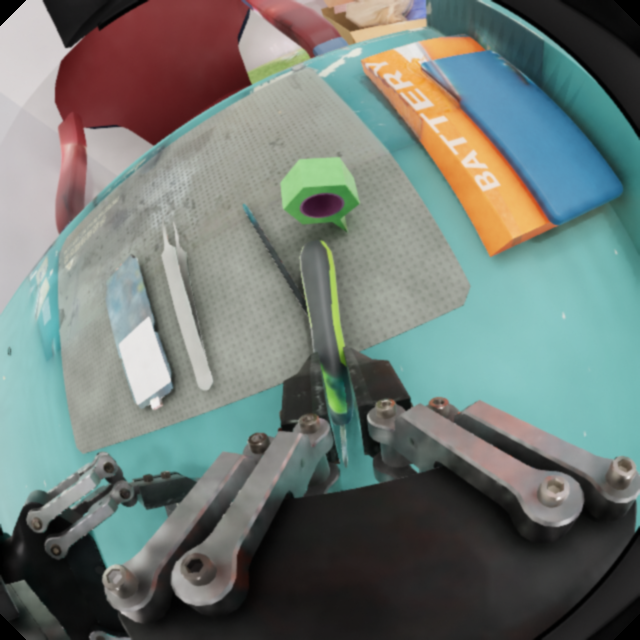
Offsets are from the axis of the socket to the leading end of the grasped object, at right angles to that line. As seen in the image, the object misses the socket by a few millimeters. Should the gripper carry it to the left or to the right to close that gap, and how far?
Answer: To the right, 7 mm
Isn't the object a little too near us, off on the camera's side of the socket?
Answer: No
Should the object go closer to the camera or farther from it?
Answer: Closer
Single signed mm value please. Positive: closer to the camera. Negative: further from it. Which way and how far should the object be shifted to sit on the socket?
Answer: 17
